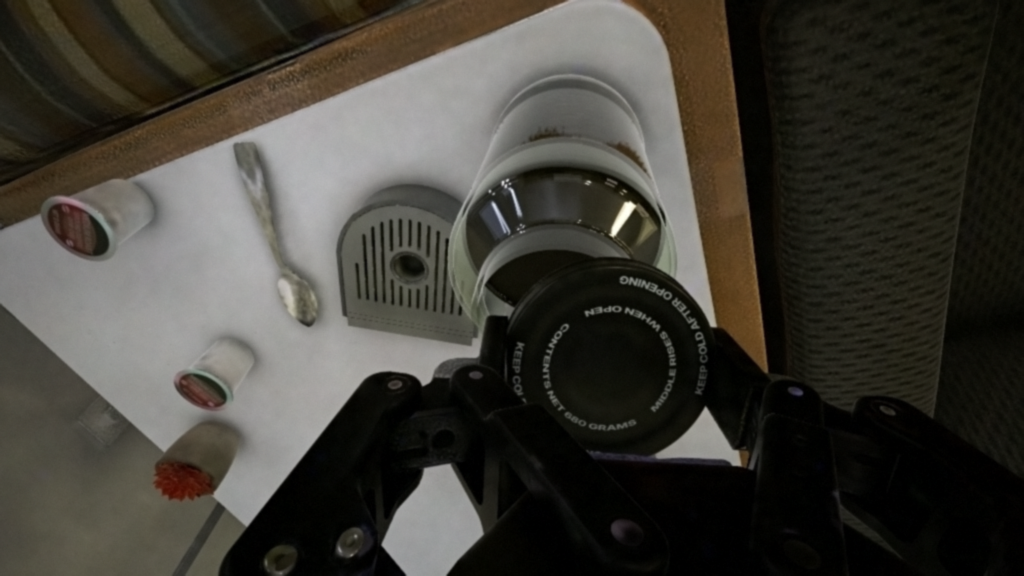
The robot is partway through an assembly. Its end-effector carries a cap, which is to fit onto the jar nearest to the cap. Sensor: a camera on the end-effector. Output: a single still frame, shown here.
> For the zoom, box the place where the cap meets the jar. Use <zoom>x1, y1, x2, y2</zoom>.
<zoom>420, 60, 900, 540</zoom>
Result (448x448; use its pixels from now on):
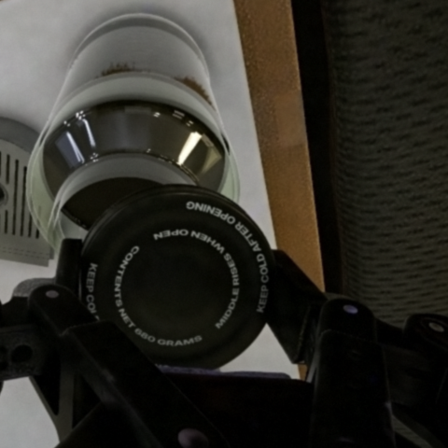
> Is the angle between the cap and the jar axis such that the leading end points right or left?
Left
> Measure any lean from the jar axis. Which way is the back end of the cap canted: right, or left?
It's canted right.
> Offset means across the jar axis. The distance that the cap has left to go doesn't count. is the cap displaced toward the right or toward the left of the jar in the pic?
toward the right
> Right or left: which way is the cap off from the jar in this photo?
It's off to the right.
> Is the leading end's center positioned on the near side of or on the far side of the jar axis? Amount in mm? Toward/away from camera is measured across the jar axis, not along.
5.2 mm to the far side
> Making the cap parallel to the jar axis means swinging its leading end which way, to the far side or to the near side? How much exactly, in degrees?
21° to the near side
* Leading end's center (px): [171, 279]
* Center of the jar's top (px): [127, 242]
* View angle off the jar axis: 38°
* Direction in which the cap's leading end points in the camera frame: [0.00, -0.23, 0.97]
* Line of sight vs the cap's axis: 23°
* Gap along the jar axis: 13.8 mm
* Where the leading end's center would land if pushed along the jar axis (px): [170, 253]
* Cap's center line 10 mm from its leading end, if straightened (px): [173, 299]
